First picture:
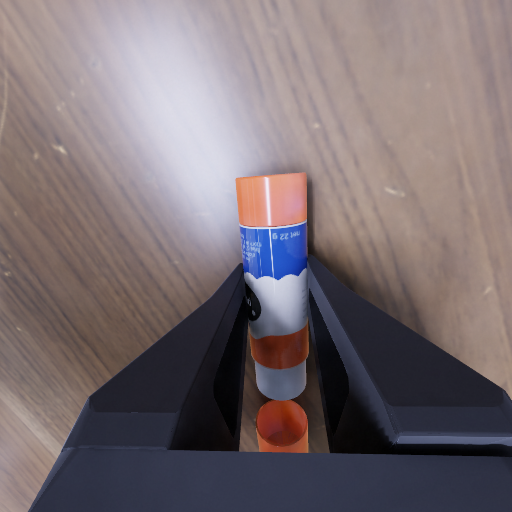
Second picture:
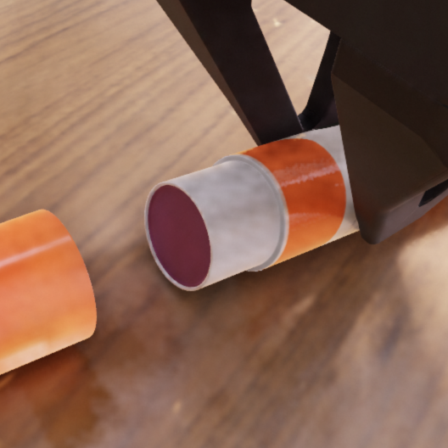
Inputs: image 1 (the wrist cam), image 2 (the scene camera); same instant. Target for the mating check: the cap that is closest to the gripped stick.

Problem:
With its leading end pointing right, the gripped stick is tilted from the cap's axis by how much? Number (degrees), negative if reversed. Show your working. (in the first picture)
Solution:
Leading end at (281, 379)
50 mm back along its center line: (276, 286)
If it were straight, that would be at (273, 287)
The difference has a component of 2.7 px right
At about 2.32 px/mm, that's 2.7 / 2.32 = 1.2 mm
Its back end leans asin(1.2 / 50) = 1° that way, so its leading end points left
Answer: -1

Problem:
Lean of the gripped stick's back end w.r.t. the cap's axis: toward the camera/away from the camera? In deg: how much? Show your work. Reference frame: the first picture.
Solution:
If it were straight, the gripped stick would be seen about 46° from end-on
It's seen about 46° from end-on
Its back end leans 46 - 46 = 0°
Answer: 0 degrees

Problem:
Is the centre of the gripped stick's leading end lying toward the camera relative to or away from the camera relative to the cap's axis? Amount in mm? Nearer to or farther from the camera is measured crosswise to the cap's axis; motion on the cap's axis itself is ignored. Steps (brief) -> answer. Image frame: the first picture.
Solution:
The first picture: leading end at (281, 379), cap at (281, 420)
The second picture: leading end at (175, 238), cap at (62, 275)
Let g be the gap along the axis, d the offset away from the first picture's camera, and s the offset to the right in the first picture
s ≈ 1.7 mm
In the first picture it looks 16.5 mm out along the axis: 0.63 g + 0.78 d - 0.01 s = 16.5
In the second picture it looks 25.6 mm out along the axis: 0.95 g - 0.27 d + 0.18 s = 25.6
Solving: g = 26.5 mm, d = -0.3 mm
Answer: 0.3 mm toward
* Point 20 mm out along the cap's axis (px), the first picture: (278, 390)
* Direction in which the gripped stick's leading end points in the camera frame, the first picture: [0.07, 0.95, 0.30]
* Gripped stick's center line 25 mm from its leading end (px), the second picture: (264, 206)
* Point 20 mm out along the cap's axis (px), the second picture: (145, 243)
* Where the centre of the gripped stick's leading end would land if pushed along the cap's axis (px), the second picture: (66, 280)
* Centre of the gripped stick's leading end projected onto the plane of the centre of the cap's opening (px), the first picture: (284, 420)

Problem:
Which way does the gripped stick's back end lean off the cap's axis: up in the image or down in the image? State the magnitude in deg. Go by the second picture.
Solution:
1 degree down
